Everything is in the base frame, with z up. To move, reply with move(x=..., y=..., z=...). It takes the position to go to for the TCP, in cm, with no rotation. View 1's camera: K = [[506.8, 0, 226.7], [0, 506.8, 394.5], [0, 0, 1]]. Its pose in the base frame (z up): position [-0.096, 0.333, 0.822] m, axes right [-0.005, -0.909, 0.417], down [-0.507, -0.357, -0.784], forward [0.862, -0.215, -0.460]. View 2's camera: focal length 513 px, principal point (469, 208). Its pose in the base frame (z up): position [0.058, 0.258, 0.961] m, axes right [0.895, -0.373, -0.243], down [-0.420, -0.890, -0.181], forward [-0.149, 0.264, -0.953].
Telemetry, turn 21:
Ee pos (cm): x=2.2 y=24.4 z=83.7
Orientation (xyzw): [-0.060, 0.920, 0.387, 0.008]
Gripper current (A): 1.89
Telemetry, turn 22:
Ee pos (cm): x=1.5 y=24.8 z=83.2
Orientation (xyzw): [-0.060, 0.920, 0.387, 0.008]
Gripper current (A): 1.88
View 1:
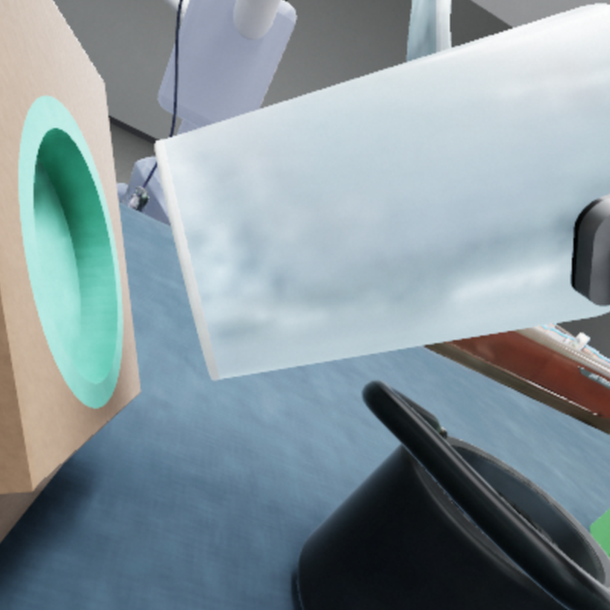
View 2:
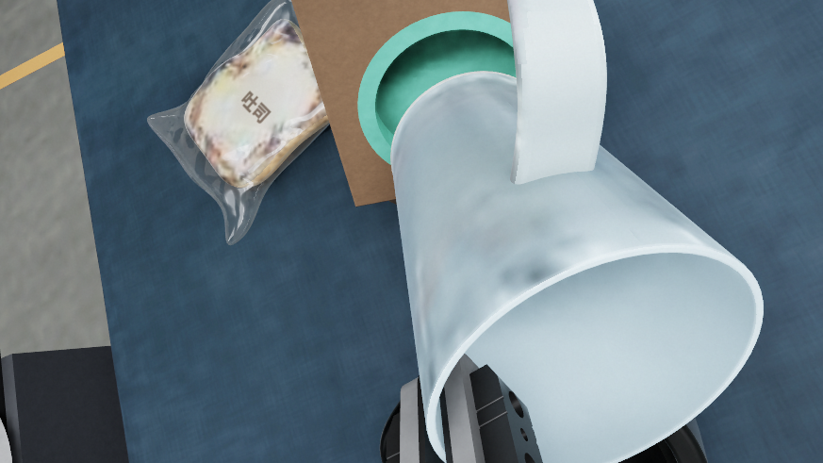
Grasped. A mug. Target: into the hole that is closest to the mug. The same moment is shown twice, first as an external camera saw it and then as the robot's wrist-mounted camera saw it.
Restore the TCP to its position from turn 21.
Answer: move(x=2.2, y=24.4, z=83.7)
